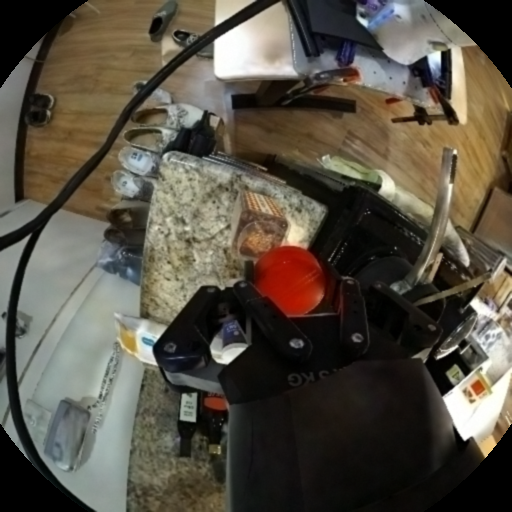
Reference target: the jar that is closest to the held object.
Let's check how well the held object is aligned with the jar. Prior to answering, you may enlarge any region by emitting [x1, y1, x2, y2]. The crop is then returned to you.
[200, 200, 340, 340]
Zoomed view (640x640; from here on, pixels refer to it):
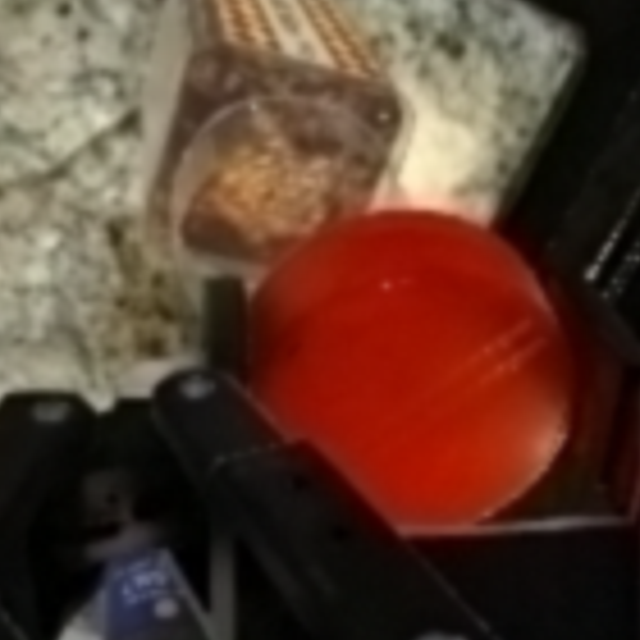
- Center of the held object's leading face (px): [393, 351]
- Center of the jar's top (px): [297, 248]
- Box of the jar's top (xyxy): [176, 137, 414, 347]
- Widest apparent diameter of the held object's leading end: 313 px
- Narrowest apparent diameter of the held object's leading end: 259 px
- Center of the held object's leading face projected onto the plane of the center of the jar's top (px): [353, 250]
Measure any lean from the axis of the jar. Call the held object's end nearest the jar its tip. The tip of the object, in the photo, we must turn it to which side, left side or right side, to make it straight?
left
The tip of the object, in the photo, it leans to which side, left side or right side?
right
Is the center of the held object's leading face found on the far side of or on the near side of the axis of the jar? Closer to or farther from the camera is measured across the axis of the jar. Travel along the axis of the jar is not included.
Far side
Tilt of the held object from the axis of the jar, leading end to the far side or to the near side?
Far side
